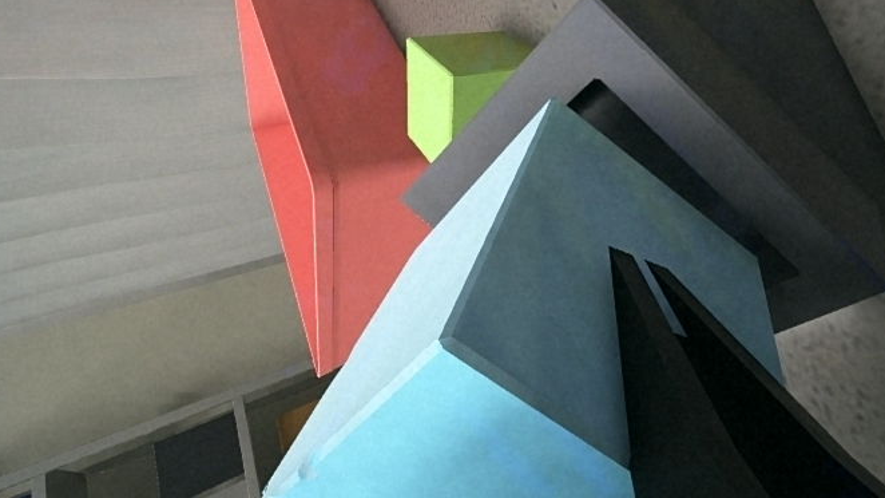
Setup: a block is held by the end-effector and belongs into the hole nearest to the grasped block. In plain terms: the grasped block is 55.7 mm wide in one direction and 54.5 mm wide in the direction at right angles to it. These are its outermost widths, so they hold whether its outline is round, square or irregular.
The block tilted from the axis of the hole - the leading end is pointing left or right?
Left
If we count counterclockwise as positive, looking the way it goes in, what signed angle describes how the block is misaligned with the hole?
2°
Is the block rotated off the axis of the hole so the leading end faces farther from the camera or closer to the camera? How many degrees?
Farther, 7°
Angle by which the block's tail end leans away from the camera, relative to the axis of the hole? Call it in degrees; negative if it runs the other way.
-7
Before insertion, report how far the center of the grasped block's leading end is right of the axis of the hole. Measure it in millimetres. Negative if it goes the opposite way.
-5.3
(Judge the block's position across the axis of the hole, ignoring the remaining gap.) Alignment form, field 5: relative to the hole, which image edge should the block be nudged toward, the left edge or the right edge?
Right edge
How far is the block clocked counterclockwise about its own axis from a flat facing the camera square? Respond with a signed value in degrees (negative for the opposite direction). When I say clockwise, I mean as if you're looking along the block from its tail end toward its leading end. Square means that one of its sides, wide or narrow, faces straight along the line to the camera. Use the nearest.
-29
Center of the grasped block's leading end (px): (578, 253)
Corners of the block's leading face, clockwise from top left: (554, 93), (759, 257), (595, 373), (415, 249)
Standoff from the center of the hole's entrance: 8.3 mm
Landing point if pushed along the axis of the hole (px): (589, 228)
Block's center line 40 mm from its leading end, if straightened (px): (496, 425)
